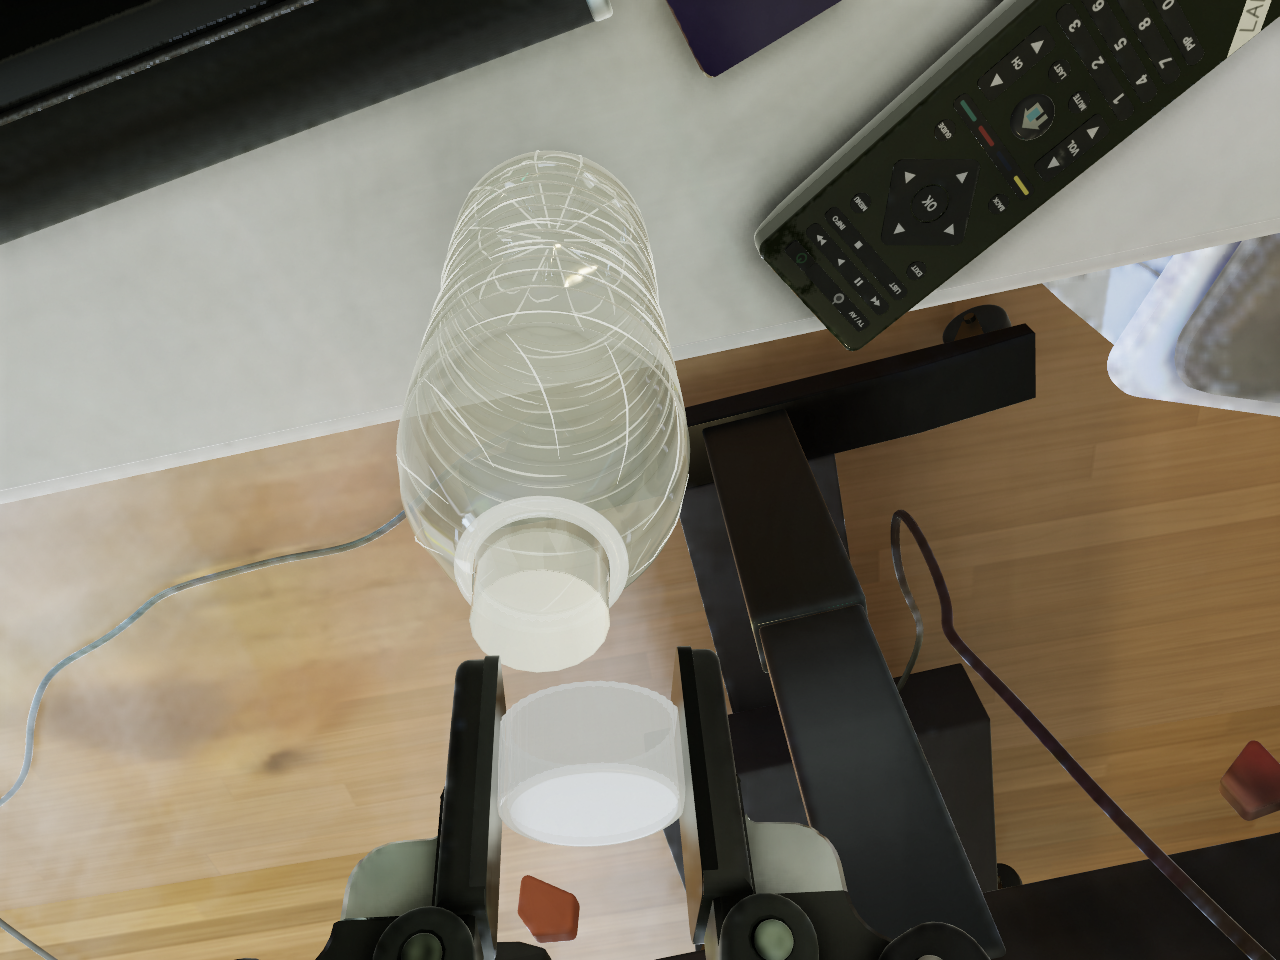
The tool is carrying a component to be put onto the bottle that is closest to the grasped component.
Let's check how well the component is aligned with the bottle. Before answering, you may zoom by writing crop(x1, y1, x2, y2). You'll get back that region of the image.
crop(390, 510, 750, 870)
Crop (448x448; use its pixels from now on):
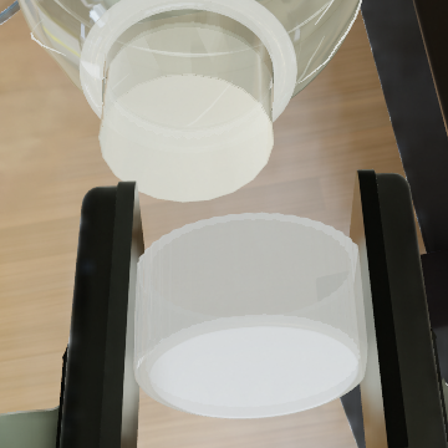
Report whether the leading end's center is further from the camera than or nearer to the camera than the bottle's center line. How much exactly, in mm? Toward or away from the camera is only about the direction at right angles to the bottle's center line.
4.9 mm further
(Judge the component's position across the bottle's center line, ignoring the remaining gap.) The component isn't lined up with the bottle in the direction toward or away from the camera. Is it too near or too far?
Too far
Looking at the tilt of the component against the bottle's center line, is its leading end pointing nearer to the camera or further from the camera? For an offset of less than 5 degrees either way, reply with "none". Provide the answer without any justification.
nearer
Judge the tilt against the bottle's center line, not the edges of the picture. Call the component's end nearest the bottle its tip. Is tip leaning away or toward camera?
toward
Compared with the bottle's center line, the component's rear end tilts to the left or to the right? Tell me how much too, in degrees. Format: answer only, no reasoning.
1 degree right
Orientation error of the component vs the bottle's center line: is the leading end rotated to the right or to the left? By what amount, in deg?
1 degree left
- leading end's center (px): (250, 271)
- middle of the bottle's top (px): (186, 141)
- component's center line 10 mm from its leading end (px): (252, 346)
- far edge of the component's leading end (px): (247, 323)
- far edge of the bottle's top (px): (188, 203)
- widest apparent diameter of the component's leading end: 230 px
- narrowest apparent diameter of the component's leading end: 111 px
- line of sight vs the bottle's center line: 43 degrees
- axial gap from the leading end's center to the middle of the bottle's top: 18.9 mm
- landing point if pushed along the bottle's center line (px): (247, 165)
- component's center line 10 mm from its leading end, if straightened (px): (252, 337)
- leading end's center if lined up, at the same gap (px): (183, 246)
